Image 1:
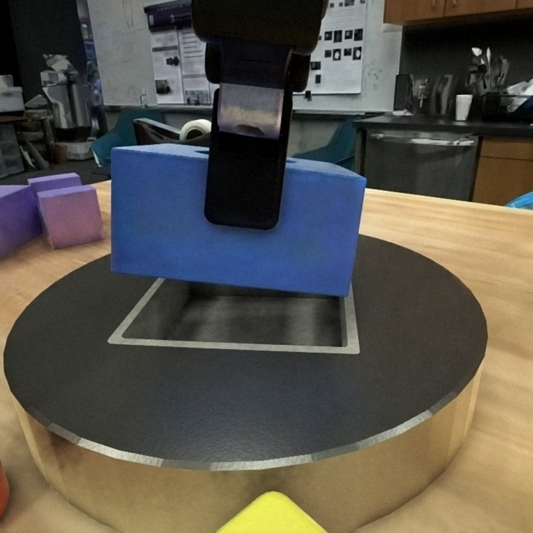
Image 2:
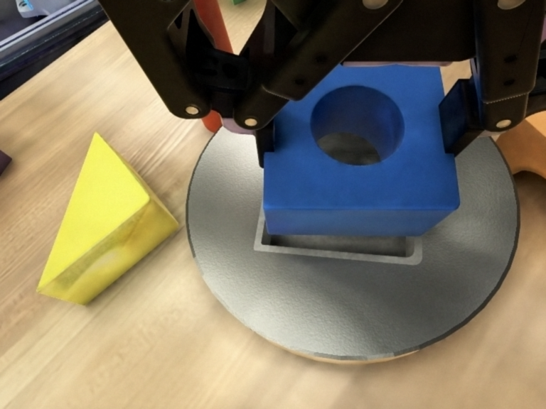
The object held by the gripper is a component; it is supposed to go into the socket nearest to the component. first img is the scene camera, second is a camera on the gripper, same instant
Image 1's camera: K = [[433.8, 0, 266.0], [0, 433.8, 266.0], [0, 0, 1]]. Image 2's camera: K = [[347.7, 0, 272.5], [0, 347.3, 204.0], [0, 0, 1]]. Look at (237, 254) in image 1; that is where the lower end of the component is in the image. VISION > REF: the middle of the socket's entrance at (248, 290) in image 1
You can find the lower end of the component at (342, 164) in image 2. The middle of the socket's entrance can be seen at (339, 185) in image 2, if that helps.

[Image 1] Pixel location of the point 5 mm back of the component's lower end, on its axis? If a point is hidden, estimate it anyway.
(238, 242)

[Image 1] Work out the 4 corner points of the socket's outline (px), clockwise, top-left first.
(184, 254), (340, 256), (348, 347), (118, 338)

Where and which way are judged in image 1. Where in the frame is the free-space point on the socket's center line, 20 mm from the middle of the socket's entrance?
(245, 244)

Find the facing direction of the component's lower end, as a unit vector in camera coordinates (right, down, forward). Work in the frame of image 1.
[-0.11, 0.95, 0.29]

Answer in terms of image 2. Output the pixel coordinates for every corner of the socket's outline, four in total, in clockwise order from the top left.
(280, 129), (411, 131), (415, 258), (260, 244)

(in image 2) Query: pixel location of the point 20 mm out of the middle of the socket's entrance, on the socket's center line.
(340, 165)

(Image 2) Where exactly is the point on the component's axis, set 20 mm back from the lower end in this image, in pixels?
(349, 145)

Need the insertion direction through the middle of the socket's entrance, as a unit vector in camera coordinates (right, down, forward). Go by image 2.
[0.15, 0.46, 0.87]

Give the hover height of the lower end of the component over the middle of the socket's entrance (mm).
15

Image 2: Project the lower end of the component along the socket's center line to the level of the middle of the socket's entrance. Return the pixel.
(342, 179)

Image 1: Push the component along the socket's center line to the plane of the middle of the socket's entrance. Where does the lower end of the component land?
(239, 288)

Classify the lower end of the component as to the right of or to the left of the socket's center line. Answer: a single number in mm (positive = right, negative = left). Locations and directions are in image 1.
-3

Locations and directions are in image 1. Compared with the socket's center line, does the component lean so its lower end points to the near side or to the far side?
near side

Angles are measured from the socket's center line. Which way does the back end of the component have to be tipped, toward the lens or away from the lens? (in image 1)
Toward the lens

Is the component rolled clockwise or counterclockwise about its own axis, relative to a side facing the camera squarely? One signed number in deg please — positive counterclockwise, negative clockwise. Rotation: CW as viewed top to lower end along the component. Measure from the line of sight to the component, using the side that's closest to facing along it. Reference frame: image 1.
-3

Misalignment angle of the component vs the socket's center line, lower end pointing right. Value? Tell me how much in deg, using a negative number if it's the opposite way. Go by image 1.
-9

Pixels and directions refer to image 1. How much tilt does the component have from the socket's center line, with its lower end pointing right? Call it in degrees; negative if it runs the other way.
-9

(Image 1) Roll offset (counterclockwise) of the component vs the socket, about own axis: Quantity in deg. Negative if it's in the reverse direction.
7

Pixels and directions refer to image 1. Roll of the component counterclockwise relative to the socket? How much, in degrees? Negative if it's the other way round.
7

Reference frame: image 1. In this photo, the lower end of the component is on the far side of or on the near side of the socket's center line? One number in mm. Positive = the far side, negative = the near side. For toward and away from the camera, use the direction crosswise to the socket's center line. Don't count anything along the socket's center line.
2

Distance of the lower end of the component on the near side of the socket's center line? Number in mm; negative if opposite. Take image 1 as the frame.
-2

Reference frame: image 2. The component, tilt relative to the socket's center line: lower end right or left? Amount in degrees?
7° left

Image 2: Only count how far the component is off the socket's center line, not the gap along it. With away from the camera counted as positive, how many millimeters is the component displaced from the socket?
4 mm

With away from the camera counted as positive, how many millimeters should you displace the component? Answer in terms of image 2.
-4 mm
